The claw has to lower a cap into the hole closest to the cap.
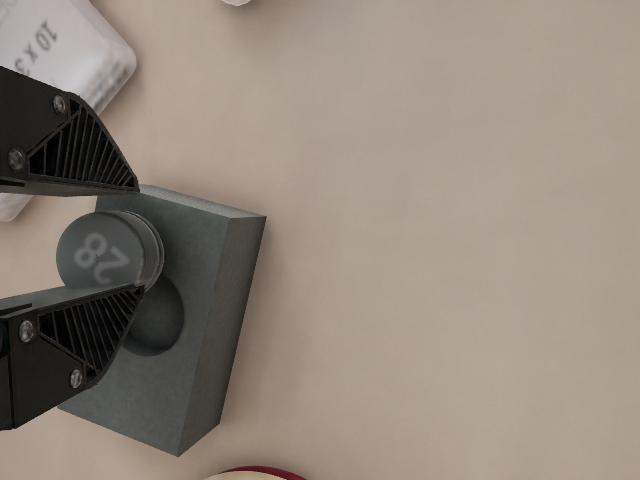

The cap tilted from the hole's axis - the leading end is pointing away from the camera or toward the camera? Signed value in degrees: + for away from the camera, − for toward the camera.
12

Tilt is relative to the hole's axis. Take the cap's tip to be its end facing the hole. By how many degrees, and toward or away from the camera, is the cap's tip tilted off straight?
12 degrees, away from the camera.

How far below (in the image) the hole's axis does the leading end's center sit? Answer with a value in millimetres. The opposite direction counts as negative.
-21.5

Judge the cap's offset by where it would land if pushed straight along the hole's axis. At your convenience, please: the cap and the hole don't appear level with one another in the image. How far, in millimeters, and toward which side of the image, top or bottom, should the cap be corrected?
Toward the bottom, 21.5 mm

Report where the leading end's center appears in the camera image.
(121,255)

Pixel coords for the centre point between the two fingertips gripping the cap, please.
(109,255)

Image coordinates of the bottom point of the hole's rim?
(153,356)

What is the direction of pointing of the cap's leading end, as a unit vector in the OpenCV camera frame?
[0.07, -0.03, 1.00]

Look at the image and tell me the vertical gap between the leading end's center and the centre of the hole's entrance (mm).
8.5 mm

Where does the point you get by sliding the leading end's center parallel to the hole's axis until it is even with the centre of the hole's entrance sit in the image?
(135,253)

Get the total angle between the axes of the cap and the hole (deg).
12 degrees
